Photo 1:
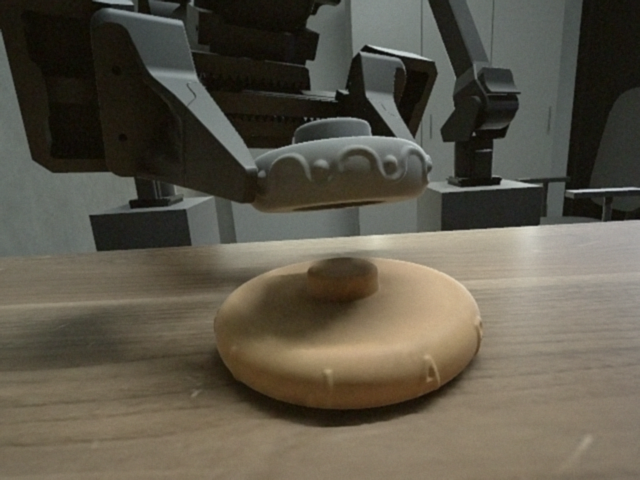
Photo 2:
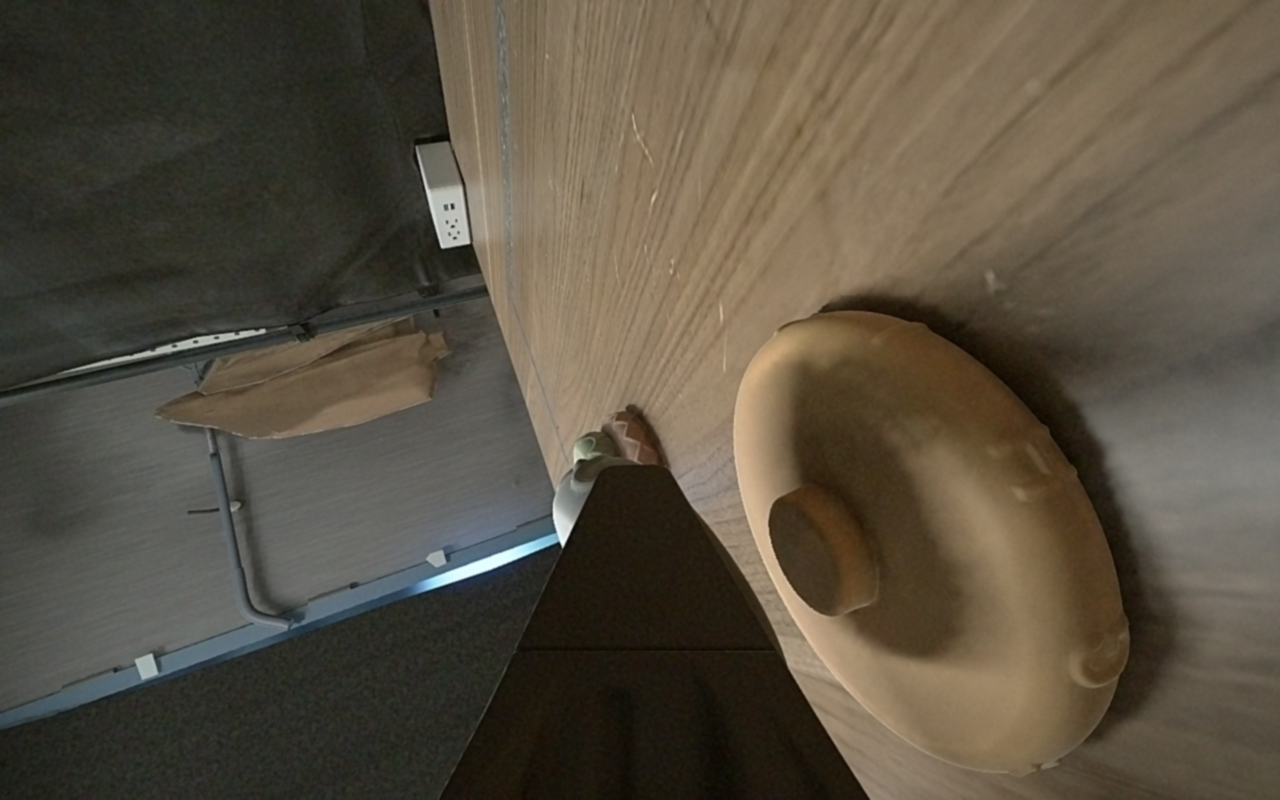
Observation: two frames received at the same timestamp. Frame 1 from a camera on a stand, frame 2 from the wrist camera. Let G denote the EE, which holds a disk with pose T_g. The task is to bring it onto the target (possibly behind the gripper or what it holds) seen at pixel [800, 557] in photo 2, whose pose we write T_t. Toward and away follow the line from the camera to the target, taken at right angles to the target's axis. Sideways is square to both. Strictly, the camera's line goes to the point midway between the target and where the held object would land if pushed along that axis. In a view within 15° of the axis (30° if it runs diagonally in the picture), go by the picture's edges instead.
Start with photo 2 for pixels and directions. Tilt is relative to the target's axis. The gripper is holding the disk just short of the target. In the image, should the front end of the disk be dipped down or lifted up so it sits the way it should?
down
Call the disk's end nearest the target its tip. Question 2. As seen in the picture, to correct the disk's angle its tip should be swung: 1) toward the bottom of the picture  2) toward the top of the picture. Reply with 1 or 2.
1
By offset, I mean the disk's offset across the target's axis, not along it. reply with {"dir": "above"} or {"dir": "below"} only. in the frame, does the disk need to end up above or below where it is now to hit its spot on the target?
{"dir": "below"}
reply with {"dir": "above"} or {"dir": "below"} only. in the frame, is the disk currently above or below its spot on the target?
{"dir": "above"}
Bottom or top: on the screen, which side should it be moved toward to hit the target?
bottom
